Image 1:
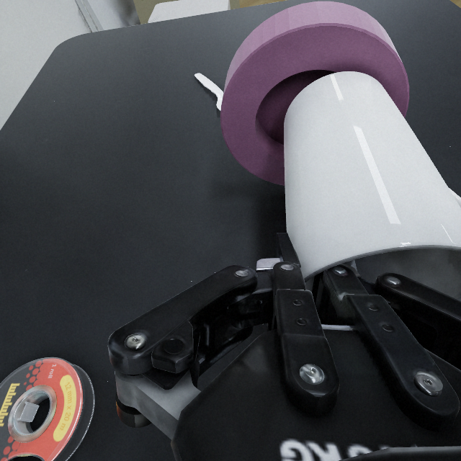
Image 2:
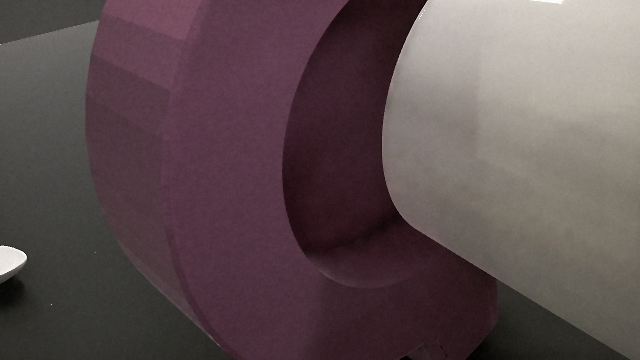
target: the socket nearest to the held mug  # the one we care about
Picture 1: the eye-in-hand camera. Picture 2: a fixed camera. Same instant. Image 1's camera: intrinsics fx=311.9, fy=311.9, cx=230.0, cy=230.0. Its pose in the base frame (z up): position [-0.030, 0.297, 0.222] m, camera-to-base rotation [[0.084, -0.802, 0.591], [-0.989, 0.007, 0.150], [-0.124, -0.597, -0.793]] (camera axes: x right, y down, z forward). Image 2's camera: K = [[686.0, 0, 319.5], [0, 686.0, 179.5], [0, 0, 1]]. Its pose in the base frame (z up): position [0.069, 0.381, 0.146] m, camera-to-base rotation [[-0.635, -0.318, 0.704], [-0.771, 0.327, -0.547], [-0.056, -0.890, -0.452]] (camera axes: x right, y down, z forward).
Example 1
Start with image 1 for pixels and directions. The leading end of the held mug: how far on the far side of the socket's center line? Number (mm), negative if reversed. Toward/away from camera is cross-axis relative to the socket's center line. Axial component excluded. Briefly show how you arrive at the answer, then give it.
Image 1: leading end at [333, 118], socket at [309, 124]
Image 2: leading end at [475, 95], socket at [418, 132]
Let g be the gap along the axis, d the offset away from image 1's camera, and s the offset to the right in image 1
s ≈ 16.7 mm
In image 1 it looks -0.4 mm out along the axis: 0.58 g + 0.81 d - 0.05 s = -0.4
In image 2 it looks -12.7 mm across the axis (down is positive): 0.73 d - 0.68 s = -12.7
Solving: g = 3.3 mm, d = -1.8 mm
Final answer: -1.8

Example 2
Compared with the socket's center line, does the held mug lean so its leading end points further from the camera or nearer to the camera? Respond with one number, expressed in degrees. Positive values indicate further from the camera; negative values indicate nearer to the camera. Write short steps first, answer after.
Leading end at [333, 118]
50 mm back along its center line: [348, 170]
If it were straight, that would be at [343, 168]
The difference has a component of 3.9 px further from the camera
At about 1.21 px/mm, that's 3.9 / 1.21 = 3.2 mm
Its back end leans asin(3.2 / 50) = 4° that way, so its leading end points nearer to the camera
Final answer: -4

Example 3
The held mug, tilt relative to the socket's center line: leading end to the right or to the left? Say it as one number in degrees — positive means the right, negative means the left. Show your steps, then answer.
Leading end at [333, 118]
50 mm back along its center line: [348, 170]
If it were straight, that would be at [343, 168]
The difference has a component of 5.4 px to the right
At about 1.79 px/mm, that's 5.4 / 1.79 = 3.0 mm
Its back end leans asin(3.0 / 50) = 3° that way, so its leading end points to the left
Final answer: -3

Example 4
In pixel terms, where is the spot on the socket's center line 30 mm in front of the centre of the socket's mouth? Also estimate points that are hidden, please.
[312, 151]

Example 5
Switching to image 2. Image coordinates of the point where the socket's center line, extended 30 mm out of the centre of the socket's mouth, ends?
[530, 173]

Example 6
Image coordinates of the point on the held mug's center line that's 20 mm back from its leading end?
[553, 119]

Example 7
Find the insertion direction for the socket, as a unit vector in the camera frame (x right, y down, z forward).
[-0.63, -0.32, 0.70]

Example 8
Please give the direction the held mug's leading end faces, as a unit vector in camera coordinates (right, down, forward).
[-0.69, -0.34, 0.64]

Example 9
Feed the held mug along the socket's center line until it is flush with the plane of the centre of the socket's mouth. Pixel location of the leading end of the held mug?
[465, 92]

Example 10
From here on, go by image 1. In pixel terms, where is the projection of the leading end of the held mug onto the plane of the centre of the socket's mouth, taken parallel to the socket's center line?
[333, 116]

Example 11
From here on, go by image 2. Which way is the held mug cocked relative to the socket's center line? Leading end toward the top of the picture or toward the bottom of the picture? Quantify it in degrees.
1° up

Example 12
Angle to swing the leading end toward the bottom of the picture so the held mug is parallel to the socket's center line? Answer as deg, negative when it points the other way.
1
